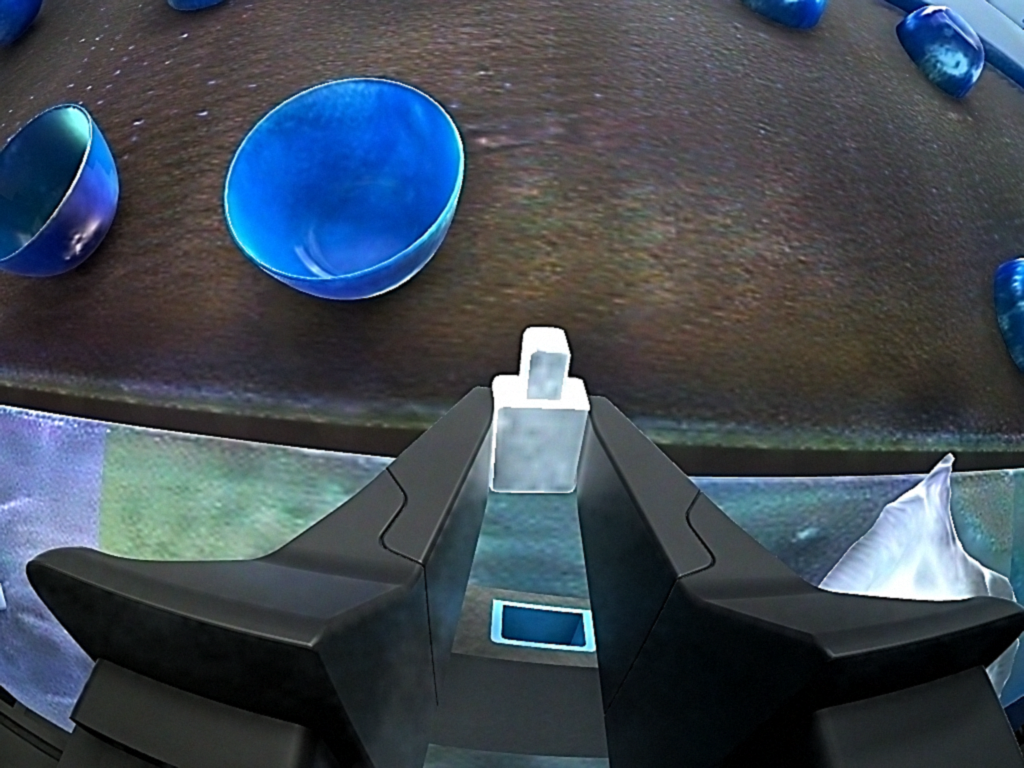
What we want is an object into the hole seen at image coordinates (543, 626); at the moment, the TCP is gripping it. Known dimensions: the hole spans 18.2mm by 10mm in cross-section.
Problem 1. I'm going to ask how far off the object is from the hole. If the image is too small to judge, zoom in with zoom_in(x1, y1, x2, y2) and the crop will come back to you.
zoom_in(200, 130, 770, 700)
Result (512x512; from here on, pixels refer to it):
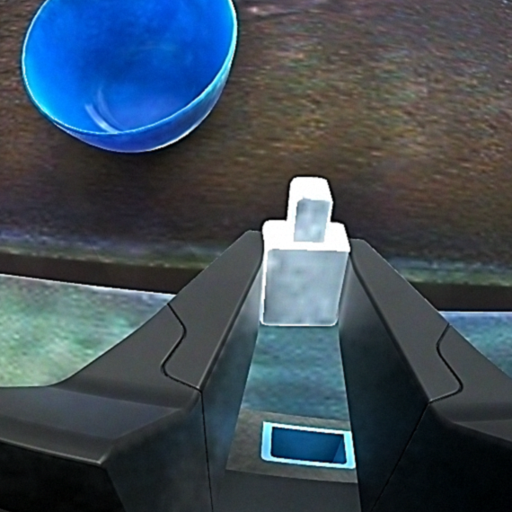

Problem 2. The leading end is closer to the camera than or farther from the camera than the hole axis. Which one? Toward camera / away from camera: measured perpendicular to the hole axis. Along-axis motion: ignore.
Farther

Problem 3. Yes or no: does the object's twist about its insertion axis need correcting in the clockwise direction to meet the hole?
Yes

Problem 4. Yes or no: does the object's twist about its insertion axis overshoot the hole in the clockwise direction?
No

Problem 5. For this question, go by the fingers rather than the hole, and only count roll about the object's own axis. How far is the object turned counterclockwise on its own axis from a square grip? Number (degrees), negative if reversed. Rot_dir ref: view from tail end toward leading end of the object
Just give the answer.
4.7

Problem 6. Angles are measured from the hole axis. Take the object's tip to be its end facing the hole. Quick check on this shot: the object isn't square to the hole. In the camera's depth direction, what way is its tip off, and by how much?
Away from the camera, 11.1°

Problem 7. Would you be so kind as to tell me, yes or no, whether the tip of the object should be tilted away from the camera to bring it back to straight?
No

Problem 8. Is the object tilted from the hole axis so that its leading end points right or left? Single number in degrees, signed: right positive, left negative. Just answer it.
3.2

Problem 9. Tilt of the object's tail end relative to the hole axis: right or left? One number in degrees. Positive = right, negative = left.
-3.2
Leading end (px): [296, 313]
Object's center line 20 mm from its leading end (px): [306, 240]
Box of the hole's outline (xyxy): [270, 426, 346, 464]
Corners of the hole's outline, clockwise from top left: [271, 426], [343, 434], [346, 464], [270, 456]
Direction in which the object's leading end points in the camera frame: [-0.07, 0.84, 0.54]
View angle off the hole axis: 42.2°
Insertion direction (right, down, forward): [-0.17, 0.91, 0.38]
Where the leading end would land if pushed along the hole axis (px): [275, 404]
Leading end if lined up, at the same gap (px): [337, 353]
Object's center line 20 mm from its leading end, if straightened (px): [314, 233]
